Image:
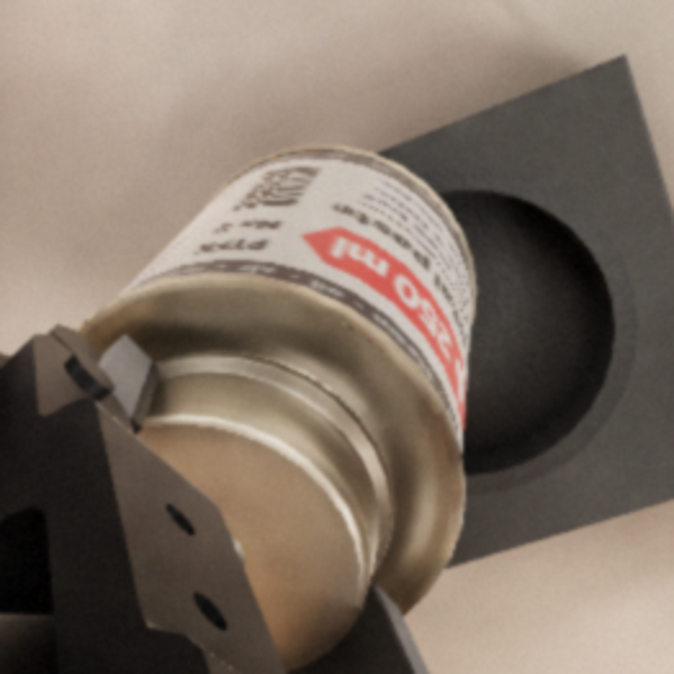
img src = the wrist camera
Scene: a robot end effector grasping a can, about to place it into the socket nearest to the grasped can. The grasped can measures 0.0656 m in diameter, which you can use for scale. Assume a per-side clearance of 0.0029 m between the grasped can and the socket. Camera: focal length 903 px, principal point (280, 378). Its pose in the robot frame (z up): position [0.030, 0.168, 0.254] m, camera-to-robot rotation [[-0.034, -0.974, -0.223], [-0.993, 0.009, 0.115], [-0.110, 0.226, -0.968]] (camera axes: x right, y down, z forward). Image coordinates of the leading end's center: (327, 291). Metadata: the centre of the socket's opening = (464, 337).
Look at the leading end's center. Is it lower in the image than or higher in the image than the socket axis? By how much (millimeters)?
13.9 mm higher

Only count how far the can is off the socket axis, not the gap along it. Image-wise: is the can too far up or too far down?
Too far up

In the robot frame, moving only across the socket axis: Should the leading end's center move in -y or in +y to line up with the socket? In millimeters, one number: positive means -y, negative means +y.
+32.4

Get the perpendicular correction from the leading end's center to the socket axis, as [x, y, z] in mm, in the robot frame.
[-15.0, -32.4, 0.0]

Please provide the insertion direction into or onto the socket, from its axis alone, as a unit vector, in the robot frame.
[0.00, 0.00, -1.00]

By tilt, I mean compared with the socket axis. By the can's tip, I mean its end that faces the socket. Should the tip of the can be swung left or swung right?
It should be swung left.

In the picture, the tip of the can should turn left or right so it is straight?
left

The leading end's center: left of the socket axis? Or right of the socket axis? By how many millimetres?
32.9 mm left

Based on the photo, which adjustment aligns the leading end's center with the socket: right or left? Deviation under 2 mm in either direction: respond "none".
right

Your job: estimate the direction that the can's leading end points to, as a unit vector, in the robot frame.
[0.23, -0.11, -0.97]

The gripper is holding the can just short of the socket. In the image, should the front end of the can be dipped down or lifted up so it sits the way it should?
down
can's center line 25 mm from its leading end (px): (306, 336)
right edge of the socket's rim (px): (614, 340)
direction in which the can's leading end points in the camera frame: [0.21, -0.45, 0.87]

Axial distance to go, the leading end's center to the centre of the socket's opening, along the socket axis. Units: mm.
Can't tell exactly from nearly end-on: about 18 to 42 mm. A look from the side would settle it.
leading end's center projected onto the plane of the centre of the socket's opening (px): (332, 279)
